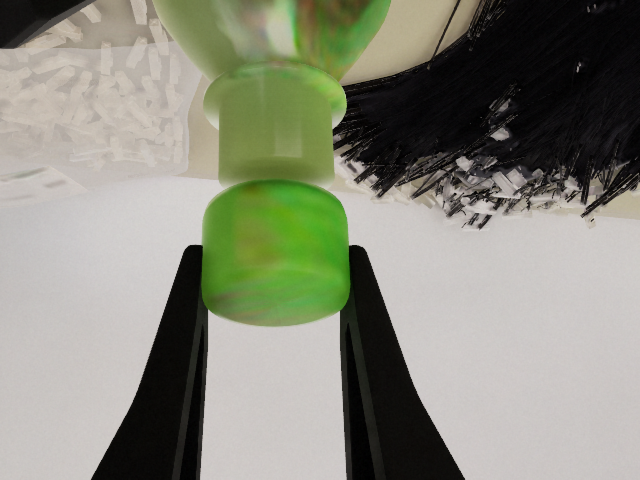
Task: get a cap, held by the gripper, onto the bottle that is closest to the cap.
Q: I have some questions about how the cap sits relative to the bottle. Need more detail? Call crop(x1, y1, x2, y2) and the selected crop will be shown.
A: crop(180, 110, 450, 380)
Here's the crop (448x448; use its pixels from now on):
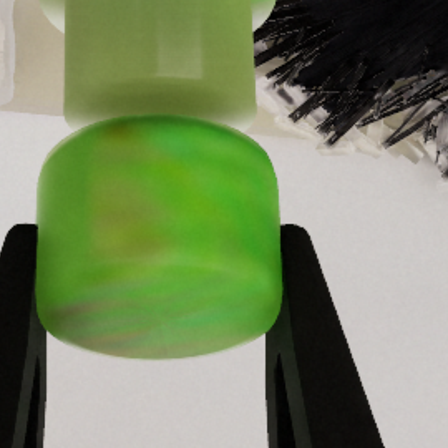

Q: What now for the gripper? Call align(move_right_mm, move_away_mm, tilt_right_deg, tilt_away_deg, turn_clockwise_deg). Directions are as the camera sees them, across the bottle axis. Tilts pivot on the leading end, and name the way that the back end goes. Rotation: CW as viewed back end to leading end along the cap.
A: align(0.4, -3.7, 0, 10, 0)

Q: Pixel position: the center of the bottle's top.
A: [160, 116]

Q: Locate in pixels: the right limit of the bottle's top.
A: [257, 116]

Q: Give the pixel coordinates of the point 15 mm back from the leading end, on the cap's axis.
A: [159, 287]

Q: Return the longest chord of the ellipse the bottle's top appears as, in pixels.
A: 194 px

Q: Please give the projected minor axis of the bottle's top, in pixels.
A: 83 px

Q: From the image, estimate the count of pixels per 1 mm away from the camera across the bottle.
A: 3.4

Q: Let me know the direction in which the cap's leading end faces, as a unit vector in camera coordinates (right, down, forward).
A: [-0.04, -0.87, 0.49]

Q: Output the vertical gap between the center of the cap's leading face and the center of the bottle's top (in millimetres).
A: 7 mm

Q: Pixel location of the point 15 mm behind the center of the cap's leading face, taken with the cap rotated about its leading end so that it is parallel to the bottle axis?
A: [159, 295]

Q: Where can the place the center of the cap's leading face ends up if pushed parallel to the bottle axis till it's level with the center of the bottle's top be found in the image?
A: [157, 128]
